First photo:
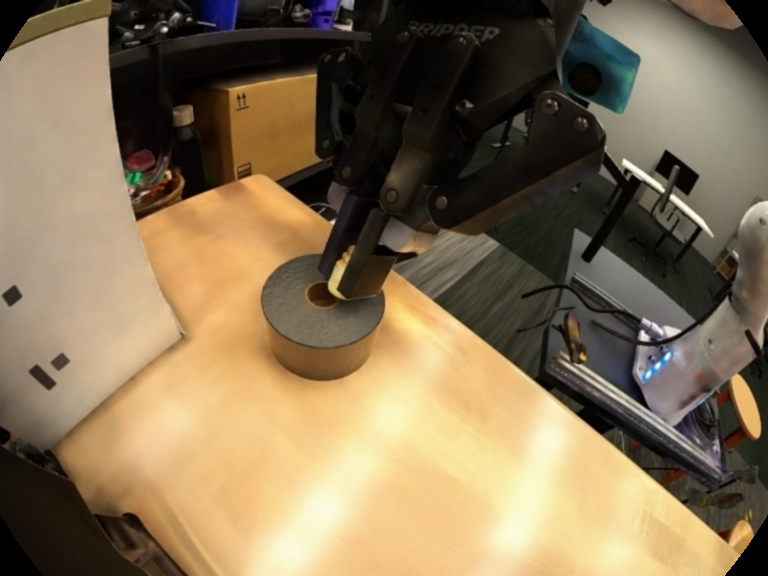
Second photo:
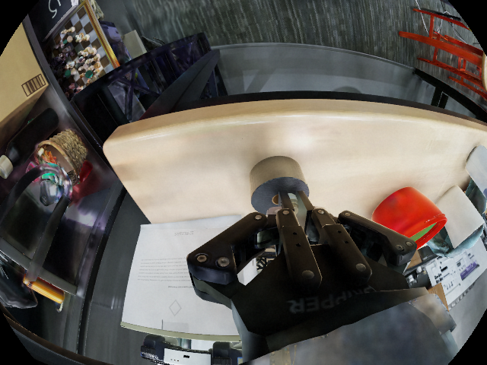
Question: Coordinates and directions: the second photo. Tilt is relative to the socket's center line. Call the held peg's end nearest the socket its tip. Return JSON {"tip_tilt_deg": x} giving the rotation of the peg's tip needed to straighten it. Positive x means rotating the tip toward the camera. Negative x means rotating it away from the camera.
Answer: {"tip_tilt_deg": 23}
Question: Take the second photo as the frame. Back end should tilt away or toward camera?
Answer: away
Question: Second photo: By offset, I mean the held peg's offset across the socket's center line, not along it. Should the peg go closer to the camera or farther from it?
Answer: Farther
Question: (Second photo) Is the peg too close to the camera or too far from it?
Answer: Too close
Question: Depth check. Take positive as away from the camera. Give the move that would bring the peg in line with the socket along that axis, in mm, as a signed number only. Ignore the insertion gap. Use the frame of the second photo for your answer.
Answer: +2.7
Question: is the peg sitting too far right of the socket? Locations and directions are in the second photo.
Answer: yes
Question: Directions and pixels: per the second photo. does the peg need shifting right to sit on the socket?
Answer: no
